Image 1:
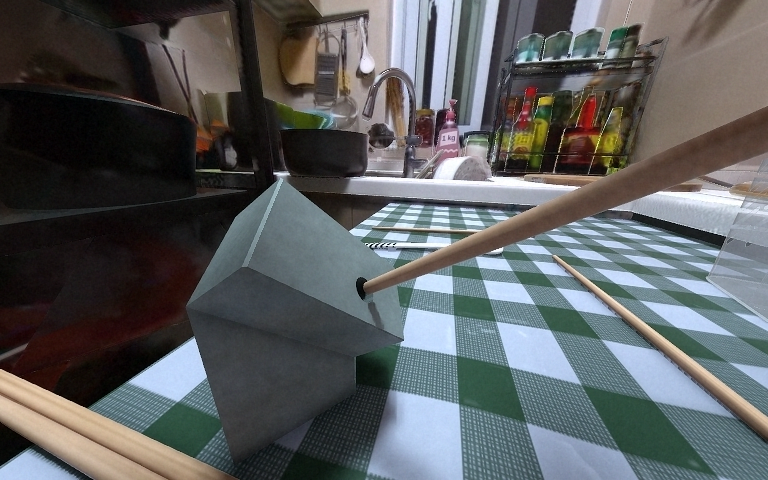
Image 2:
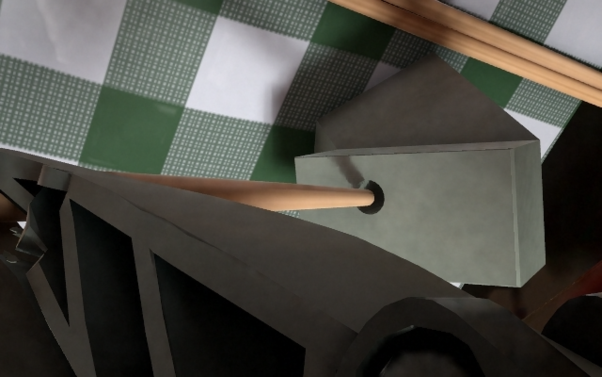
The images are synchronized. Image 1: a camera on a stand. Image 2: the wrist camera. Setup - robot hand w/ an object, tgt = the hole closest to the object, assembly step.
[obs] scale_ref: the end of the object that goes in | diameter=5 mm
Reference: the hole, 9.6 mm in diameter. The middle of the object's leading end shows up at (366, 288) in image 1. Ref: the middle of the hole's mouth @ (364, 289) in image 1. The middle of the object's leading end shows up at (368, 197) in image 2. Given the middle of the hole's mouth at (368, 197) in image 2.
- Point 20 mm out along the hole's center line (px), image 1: (413, 267)
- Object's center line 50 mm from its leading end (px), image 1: (515, 229)
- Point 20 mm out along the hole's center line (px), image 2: (331, 209)
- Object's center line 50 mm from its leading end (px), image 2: (284, 196)
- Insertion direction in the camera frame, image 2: [0.54, -0.14, 0.83]
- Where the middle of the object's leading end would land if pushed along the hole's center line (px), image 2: (369, 197)
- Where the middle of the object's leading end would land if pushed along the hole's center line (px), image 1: (364, 289)
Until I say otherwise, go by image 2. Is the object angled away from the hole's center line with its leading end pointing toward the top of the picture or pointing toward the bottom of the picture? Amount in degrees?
Down, 6°
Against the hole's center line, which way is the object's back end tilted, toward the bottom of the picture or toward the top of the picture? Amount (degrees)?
Up, 6°
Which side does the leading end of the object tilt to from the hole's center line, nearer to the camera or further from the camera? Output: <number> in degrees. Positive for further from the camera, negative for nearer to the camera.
10
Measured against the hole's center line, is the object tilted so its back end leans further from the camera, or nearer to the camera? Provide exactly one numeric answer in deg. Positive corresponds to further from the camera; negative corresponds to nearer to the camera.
-10
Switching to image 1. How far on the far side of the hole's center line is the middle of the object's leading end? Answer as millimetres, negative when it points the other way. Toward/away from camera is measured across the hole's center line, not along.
0
